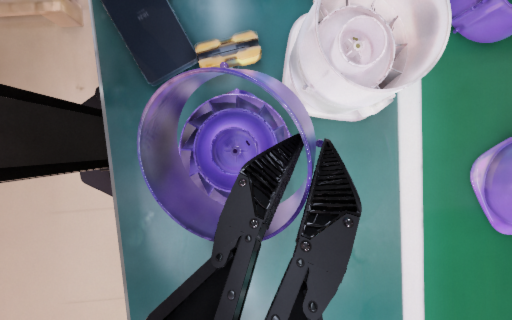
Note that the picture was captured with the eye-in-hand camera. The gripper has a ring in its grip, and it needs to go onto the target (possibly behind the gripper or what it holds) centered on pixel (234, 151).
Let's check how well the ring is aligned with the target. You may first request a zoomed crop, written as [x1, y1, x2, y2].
[120, 50, 360, 290]
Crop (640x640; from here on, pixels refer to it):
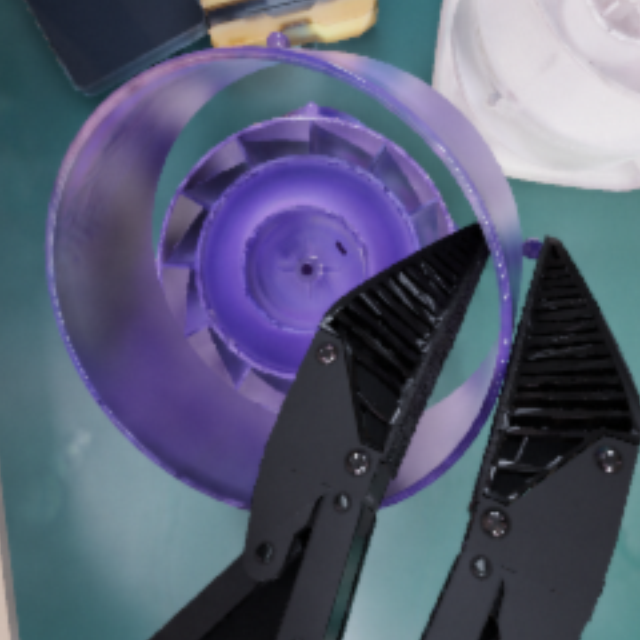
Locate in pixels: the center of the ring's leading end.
[319, 264]
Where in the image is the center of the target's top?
[305, 269]
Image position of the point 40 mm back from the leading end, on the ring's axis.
[271, 305]
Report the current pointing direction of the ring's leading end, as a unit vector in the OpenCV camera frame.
[0.23, -0.31, 0.92]
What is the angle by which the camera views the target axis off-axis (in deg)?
5°
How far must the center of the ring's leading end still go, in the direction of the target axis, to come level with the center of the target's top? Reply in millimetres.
Can't tell exactly when looking along the axis: probably 24 to 45 mm. A side view would help.
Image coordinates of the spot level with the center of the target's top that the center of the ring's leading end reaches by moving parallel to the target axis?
[323, 263]
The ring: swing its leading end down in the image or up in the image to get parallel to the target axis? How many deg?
down, 15°
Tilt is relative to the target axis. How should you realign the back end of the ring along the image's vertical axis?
Tilt it up
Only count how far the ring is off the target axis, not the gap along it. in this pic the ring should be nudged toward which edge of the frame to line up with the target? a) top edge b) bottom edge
b
